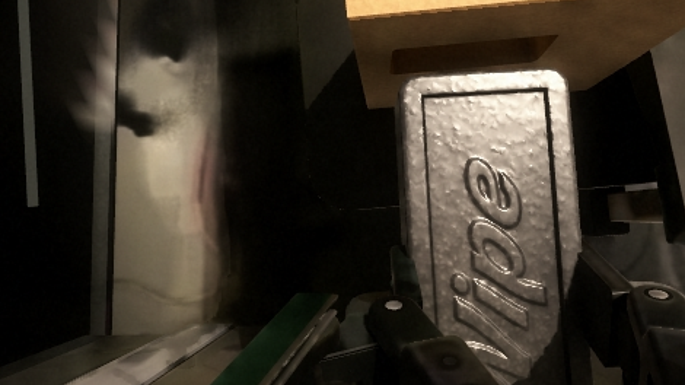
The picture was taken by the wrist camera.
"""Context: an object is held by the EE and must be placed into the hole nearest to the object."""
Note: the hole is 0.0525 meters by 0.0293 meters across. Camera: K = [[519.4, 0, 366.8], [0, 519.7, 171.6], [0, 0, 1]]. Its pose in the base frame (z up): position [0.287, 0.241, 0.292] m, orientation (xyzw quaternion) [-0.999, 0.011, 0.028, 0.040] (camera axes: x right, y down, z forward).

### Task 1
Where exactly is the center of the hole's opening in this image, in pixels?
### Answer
(468, 56)
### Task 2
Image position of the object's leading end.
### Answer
(473, 79)
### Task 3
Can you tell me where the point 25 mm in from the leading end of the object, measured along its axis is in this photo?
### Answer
(478, 155)
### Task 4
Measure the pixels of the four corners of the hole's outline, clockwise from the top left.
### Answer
(389, 49), (562, 33), (535, 62), (389, 75)
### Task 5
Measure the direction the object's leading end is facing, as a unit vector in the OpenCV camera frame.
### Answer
[-0.05, -0.99, 0.10]
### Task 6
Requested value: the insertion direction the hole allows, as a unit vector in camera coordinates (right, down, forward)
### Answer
[-0.08, -0.99, 0.08]
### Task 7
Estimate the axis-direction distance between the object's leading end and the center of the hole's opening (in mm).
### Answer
8.8
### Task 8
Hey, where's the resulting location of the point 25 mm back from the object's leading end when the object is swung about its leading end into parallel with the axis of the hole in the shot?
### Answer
(480, 155)
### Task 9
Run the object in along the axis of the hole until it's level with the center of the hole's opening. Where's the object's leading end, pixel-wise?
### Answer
(470, 52)
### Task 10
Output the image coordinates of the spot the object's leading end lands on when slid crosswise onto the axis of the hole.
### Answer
(470, 82)
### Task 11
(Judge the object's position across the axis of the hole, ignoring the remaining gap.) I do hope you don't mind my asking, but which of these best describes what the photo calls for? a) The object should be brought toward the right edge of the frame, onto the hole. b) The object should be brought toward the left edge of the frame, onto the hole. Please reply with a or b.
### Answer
b
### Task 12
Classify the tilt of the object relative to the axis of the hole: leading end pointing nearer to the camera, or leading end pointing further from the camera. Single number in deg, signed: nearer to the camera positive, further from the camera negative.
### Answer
-1
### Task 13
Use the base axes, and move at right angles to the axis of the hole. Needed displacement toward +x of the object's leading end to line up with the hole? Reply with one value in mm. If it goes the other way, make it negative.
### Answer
-0.3
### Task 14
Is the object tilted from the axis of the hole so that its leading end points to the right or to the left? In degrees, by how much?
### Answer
2° right
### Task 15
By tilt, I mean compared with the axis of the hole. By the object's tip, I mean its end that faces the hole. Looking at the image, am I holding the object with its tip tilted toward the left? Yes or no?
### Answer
No
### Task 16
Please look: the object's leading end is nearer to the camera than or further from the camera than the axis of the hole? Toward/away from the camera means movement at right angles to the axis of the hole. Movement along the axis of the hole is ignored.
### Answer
nearer
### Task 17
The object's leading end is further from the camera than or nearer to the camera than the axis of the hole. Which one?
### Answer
nearer
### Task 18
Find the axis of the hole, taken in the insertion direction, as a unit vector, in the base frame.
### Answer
[-0.06, 1.00, 0.00]
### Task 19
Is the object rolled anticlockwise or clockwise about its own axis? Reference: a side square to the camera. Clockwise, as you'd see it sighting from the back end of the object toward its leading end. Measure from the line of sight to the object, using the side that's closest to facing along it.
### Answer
clockwise
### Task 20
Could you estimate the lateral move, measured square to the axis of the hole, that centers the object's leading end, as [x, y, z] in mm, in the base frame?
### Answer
[-0.3, 0.0, -4.0]
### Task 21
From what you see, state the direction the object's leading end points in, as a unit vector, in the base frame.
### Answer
[-0.03, 1.00, -0.01]
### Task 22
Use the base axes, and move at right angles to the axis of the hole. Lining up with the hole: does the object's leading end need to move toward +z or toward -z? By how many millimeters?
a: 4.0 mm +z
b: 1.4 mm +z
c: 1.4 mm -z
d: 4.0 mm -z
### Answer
d
